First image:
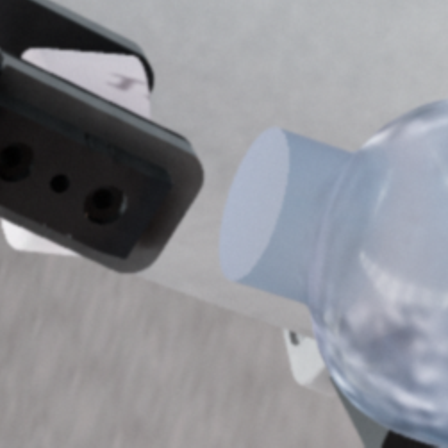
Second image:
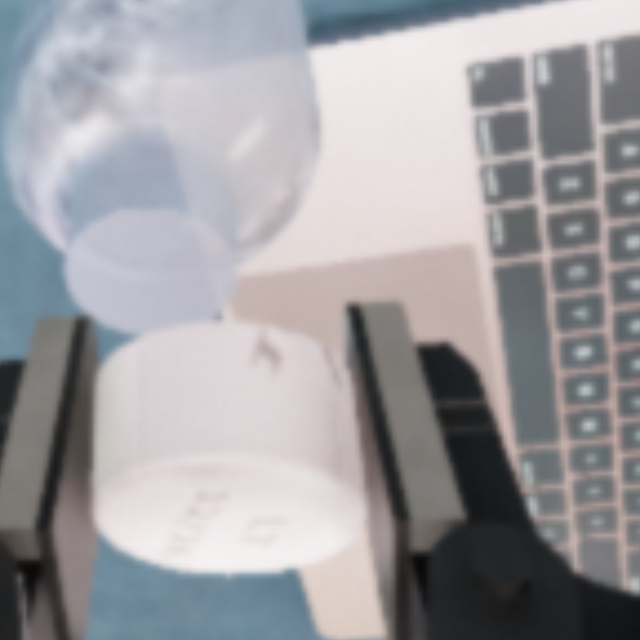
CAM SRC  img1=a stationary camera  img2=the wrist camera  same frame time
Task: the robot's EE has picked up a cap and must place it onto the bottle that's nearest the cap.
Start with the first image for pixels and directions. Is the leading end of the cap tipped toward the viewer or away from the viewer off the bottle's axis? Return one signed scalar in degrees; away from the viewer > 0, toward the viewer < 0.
-4.3
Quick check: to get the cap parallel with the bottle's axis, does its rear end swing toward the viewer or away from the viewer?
Toward
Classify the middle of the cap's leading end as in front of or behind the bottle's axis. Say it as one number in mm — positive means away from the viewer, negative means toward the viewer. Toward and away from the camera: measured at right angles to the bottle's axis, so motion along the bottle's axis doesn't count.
-11.7
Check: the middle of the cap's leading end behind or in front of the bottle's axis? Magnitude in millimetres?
11.7 mm in front
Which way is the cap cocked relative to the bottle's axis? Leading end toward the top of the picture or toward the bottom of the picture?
Up
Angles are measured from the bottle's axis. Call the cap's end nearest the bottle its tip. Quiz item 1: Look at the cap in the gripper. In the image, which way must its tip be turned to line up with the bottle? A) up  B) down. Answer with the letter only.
B
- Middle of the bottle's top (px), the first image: (253, 203)
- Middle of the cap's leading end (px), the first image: (126, 157)
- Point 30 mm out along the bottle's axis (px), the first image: (84, 151)
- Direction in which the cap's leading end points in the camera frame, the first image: [0.95, 0.09, 0.31]
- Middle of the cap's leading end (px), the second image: (222, 388)
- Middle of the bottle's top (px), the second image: (150, 274)
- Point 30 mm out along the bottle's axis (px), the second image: (141, 437)
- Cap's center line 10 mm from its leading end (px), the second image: (225, 465)
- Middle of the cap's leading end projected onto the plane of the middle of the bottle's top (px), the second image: (220, 246)
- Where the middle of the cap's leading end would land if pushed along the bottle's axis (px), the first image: (279, 204)
